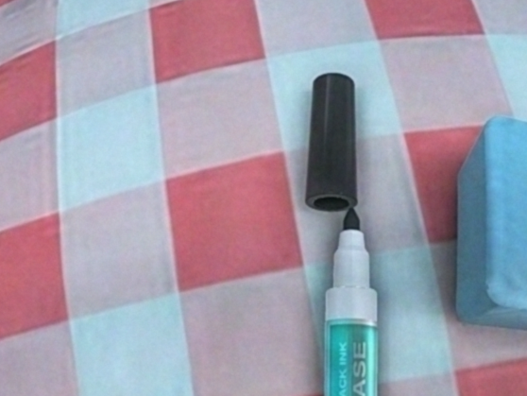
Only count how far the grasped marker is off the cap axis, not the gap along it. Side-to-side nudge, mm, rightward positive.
-6.1 mm

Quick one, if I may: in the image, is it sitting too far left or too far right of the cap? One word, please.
right
